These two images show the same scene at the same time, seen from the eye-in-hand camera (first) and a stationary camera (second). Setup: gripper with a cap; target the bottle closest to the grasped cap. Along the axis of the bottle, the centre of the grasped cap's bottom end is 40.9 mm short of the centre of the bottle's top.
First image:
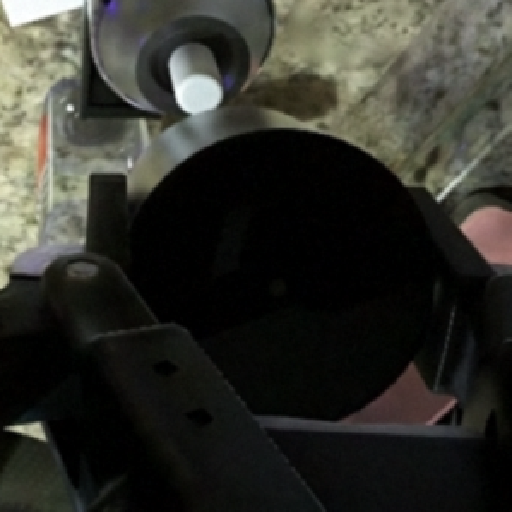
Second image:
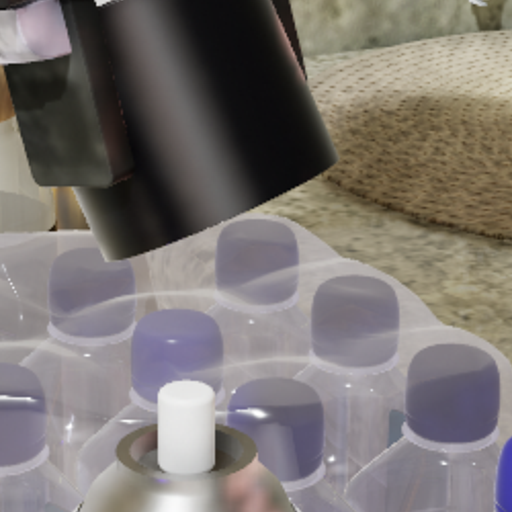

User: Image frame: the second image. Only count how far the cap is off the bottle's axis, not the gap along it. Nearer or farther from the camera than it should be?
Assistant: nearer
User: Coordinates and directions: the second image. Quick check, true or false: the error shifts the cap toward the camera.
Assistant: True
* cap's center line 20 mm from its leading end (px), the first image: (251, 248)
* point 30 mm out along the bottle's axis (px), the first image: (220, 167)
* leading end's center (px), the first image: (236, 225)
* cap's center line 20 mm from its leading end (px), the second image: (181, 117)
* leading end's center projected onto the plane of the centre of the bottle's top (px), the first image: (207, 121)
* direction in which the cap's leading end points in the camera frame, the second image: [0.39, 0.90, 0.21]
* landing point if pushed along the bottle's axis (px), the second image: (222, 394)
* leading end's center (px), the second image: (222, 209)
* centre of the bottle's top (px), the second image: (186, 389)
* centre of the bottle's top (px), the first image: (200, 96)
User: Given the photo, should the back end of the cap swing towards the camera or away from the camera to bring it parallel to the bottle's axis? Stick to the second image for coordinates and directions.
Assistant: towards
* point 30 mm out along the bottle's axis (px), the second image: (185, 255)
